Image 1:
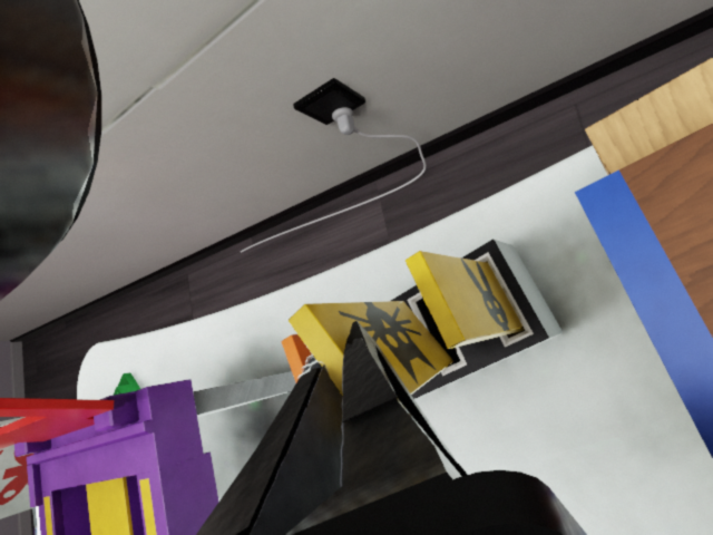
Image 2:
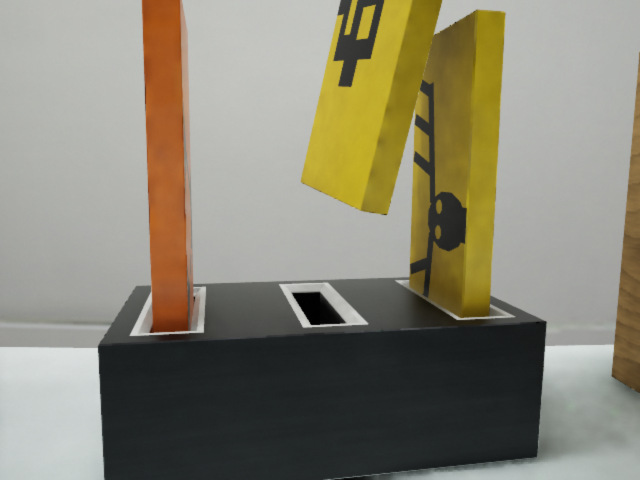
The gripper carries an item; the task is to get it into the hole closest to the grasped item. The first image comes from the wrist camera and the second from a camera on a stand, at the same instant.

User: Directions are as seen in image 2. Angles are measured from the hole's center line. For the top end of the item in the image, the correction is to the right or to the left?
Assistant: left
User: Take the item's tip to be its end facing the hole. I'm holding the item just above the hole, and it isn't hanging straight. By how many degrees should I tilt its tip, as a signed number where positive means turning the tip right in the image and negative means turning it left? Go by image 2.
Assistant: 12°
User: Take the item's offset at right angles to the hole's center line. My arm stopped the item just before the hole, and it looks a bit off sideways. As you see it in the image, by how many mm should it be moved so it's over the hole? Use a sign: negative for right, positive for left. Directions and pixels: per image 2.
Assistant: +5 mm
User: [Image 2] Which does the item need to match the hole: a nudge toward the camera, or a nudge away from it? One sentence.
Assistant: It needs a nudge away from the camera.
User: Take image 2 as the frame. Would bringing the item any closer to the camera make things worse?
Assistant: Yes
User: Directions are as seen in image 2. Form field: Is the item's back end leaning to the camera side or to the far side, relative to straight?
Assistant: The back end leans 3° to the camera side.
